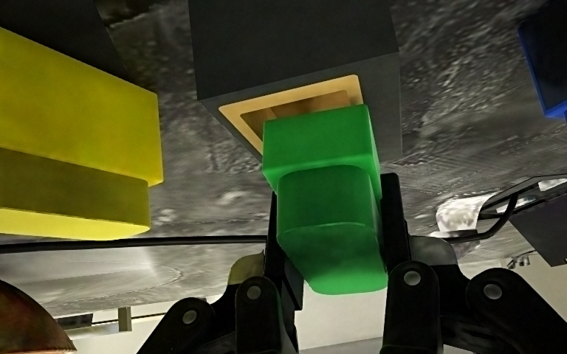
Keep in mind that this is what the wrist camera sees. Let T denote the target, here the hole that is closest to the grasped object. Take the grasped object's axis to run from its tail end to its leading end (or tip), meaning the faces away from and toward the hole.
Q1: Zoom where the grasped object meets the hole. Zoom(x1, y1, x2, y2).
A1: zoom(210, 50, 480, 320)
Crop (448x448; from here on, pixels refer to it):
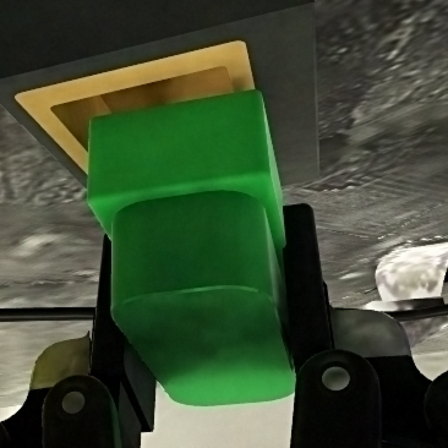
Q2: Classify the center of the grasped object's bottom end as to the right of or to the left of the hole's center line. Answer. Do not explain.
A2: right
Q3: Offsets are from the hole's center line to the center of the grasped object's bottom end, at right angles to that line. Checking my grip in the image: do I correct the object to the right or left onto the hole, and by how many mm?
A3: Left, 5.7 mm
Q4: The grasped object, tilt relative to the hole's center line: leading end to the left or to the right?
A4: right
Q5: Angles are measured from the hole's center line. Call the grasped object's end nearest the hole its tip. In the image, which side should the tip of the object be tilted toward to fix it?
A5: Left
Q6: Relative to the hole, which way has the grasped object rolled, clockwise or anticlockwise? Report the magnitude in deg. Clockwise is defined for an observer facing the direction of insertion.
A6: 1 degree anticlockwise
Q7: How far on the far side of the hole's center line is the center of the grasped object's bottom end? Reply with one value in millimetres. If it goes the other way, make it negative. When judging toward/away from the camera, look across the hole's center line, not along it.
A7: 2.2
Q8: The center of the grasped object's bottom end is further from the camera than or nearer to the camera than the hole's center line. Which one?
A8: further
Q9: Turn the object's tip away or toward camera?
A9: toward
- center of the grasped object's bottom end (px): (204, 194)
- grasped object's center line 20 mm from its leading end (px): (209, 280)
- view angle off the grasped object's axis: 58 degrees
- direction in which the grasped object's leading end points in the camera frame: [0.00, -0.86, 0.52]
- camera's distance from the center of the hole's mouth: 17.1 cm
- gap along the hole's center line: 11.1 mm
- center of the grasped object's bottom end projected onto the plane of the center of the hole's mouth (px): (196, 145)
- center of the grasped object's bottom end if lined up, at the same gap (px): (177, 195)
